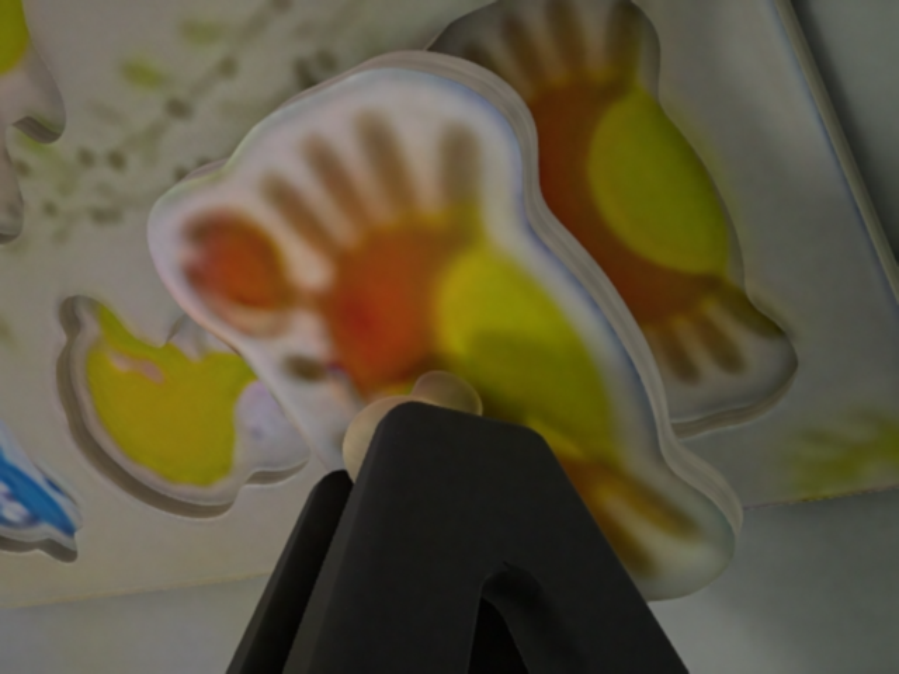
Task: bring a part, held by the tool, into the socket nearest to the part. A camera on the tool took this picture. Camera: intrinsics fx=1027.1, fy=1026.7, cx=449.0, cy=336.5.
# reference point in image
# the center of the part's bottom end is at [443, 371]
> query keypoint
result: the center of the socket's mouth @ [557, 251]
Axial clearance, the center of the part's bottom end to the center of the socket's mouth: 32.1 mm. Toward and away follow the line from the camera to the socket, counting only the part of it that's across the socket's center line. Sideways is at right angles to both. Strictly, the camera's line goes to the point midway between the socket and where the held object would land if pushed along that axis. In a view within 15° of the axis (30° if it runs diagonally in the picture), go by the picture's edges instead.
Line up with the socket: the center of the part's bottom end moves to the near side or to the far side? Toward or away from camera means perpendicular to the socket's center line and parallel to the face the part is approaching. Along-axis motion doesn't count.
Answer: far side
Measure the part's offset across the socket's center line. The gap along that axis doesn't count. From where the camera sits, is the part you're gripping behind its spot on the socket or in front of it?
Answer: In front
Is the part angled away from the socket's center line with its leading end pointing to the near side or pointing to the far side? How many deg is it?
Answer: near side, 1°
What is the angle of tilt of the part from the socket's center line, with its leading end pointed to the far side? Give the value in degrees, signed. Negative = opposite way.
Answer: -1
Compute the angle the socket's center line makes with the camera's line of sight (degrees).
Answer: 36°
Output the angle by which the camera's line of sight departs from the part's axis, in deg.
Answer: 45°
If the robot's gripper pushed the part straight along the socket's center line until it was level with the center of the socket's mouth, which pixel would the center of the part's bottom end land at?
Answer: [555, 218]
